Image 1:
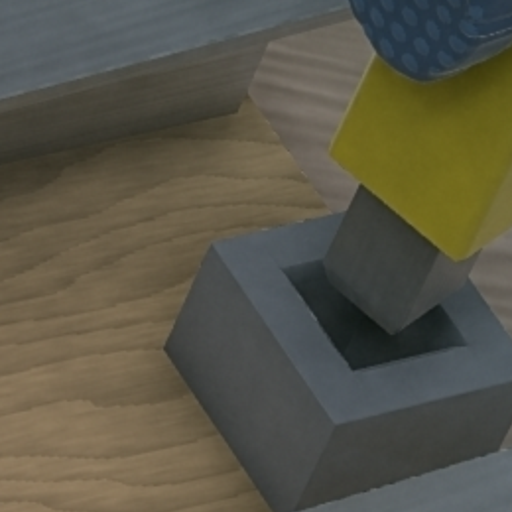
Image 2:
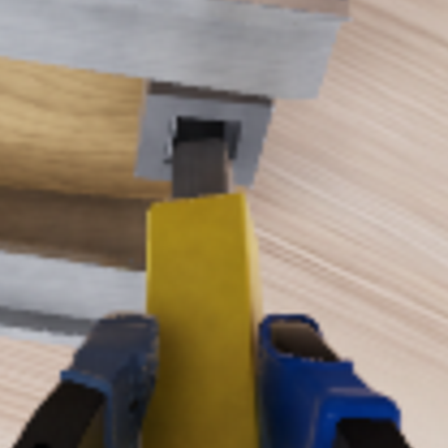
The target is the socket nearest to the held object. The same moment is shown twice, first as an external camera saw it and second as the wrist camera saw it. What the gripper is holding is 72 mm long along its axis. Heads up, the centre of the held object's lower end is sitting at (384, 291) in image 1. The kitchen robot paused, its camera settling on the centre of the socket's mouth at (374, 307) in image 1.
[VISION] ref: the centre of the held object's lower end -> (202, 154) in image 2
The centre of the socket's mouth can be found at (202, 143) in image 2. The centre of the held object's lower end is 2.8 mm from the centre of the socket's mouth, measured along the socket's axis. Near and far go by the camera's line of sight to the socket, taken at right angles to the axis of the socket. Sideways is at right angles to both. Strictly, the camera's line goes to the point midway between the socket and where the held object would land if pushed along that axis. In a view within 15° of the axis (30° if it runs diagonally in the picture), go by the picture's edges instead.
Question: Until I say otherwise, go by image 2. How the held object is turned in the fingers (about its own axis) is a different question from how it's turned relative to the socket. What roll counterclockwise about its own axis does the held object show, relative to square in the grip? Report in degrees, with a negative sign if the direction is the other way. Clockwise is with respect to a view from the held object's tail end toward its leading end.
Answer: 14
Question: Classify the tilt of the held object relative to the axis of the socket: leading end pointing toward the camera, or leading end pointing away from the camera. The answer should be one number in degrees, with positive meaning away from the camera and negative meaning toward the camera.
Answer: 0
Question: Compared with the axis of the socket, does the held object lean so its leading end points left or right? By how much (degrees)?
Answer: 0 degrees
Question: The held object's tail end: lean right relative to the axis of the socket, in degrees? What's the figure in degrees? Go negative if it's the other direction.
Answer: 0
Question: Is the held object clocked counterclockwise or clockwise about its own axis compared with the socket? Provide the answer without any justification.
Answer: Counterclockwise
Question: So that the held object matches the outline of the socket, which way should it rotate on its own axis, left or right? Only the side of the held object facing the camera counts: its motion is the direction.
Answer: Right
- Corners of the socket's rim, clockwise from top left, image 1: (285, 271), (394, 245), (463, 343), (354, 370)
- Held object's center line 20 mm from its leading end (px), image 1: (444, 168)
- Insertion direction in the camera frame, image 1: [-0.28, 0.64, 0.72]
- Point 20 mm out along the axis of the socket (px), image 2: (203, 217)
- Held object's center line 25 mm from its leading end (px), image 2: (204, 250)
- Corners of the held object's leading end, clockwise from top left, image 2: (174, 141), (222, 134), (230, 166), (183, 172)
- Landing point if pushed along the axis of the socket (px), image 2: (202, 144)
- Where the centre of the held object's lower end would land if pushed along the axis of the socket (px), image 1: (376, 308)
